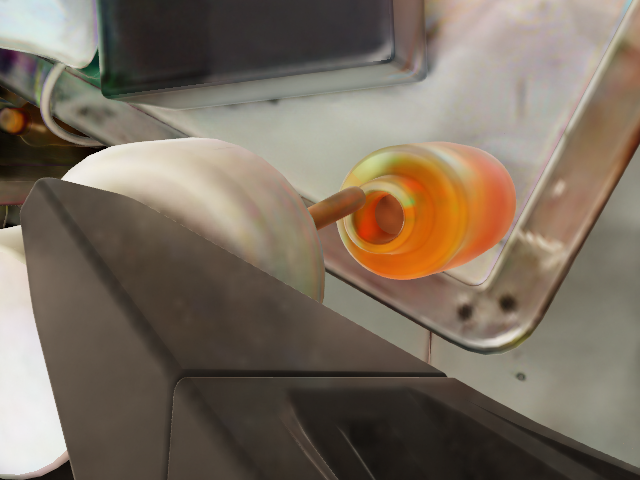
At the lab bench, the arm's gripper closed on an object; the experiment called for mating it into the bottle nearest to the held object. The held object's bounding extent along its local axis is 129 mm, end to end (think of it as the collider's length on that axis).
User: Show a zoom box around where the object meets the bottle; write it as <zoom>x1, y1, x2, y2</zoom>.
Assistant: <zoom>300, 120, 450, 270</zoom>
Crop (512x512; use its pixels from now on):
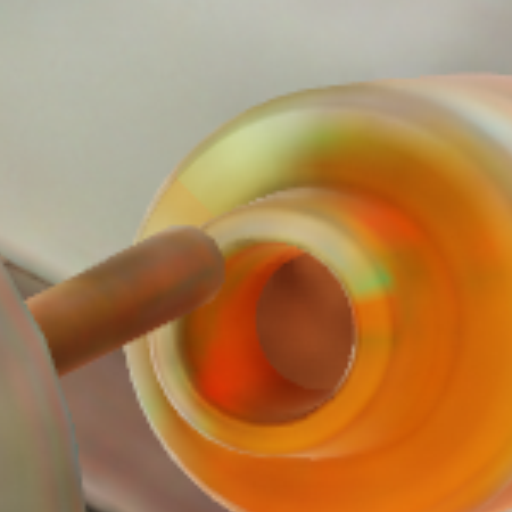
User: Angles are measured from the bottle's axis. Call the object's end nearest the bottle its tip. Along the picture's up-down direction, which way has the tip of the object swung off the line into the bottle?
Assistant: Upward
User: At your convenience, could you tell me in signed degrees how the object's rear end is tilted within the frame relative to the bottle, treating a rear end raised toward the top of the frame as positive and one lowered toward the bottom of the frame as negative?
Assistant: -5.1°
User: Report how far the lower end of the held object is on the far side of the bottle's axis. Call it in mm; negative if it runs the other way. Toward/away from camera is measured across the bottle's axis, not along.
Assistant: +4
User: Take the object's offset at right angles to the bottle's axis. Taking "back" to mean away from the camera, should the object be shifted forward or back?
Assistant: forward
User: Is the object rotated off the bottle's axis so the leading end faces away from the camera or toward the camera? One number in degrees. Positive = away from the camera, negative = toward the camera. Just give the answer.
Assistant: +5.1
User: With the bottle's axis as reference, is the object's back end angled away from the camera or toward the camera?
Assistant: toward
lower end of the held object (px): [186, 266]
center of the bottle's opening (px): [265, 331]
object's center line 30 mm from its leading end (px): [67, 317]
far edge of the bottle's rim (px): [180, 343]
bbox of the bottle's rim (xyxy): [179, 242, 354, 421]
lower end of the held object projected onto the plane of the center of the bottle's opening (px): [205, 264]
